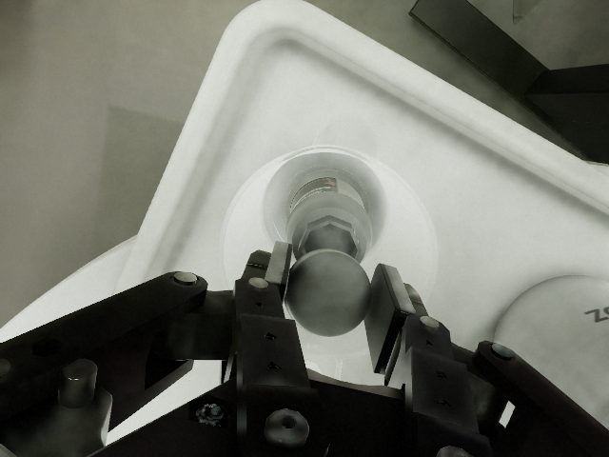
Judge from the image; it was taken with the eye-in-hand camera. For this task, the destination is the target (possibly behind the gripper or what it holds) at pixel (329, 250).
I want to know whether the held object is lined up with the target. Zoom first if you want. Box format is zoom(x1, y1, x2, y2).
zoom(220, 180, 420, 380)
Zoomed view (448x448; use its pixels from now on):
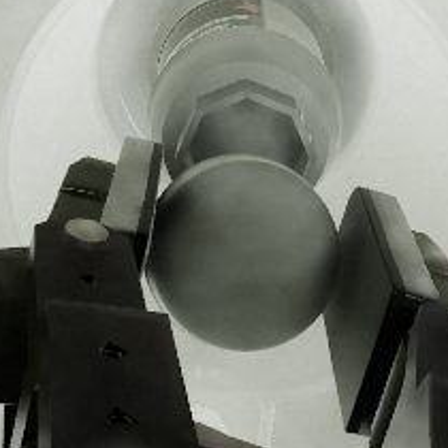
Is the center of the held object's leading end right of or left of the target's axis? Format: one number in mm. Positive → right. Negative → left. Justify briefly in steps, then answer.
Leading end at (239, 251), target at (246, 158)
Gap along the axis ≈ 21.7 mm
Pushed straight on, it lands at (237, 202)
Its miss has a component of 10.7 px left
Scale that way ≈ 5.61 px/mm
Offset = 10.7 / 5.61 = 1.9 mm
Final answer: -1.9
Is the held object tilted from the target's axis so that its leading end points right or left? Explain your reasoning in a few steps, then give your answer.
Leading end at (239, 251)
10 mm back along its center line: (247, 255)
If it were straight, that would be at (240, 278)
The difference has a component of 7.4 px right
At about 6.67 px/mm, that's 7.4 / 6.67 = 1.1 mm
Its back end leans asin(1.1 / 10) = 6° that way, so its leading end points left
Final answer: Left
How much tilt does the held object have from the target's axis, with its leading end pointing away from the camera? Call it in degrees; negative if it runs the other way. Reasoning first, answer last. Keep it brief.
Leading end at (239, 251)
10 mm back along its center line: (247, 255)
If it were straight, that would be at (240, 278)
The difference has a component of 20.5 px towards the camera
At about 6.13 px/mm, that's 20.5 / 6.13 = 3.3 mm
Its back end leans asin(3.3 / 10) = 19° that way, so its leading end points away from the camera
Final answer: 19
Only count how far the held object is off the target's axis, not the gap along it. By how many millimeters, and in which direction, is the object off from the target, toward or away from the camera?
8.2 mm away from the camera
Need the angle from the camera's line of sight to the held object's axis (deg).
7°
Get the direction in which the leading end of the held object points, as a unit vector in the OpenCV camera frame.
[-0.06, 0.07, 1.00]
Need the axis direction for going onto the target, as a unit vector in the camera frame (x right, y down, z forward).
[0.03, -0.27, 0.96]
